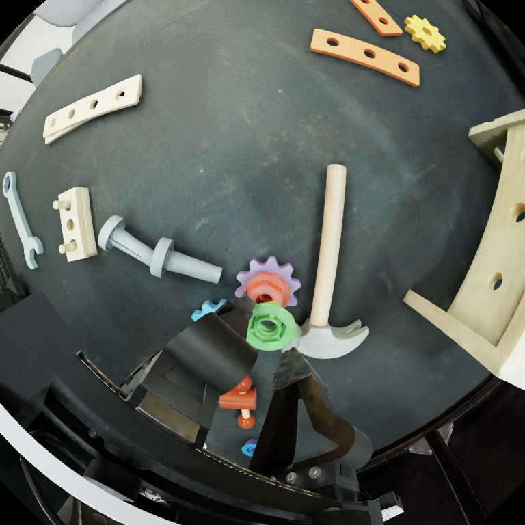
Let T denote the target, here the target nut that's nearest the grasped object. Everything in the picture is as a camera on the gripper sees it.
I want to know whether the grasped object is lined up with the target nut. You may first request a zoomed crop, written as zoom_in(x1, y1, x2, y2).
zoom_in(200, 250, 300, 350)
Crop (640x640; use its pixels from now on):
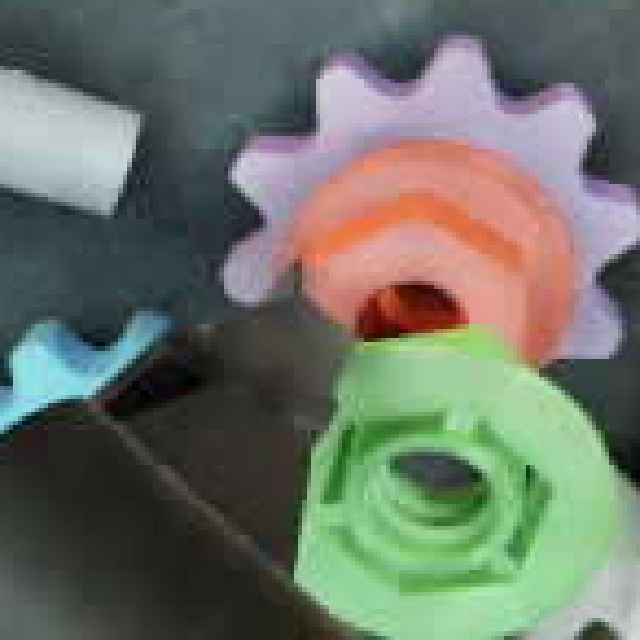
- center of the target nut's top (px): x=411, y=336
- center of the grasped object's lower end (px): x=442, y=437
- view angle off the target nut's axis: 22°
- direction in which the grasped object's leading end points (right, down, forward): [0.11, -0.33, 0.94]
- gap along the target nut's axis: 17.0 mm
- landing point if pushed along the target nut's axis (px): x=446, y=370
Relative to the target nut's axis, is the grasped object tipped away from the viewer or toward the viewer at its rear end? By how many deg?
away, 7°
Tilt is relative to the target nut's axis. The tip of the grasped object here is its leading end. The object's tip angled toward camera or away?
toward
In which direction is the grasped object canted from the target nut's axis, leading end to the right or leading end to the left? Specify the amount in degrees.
right, 3°
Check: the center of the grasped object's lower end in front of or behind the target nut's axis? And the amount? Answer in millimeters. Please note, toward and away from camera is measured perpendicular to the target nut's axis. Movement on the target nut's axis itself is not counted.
behind, 3.7 mm
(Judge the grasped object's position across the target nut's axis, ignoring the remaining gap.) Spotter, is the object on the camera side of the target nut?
No
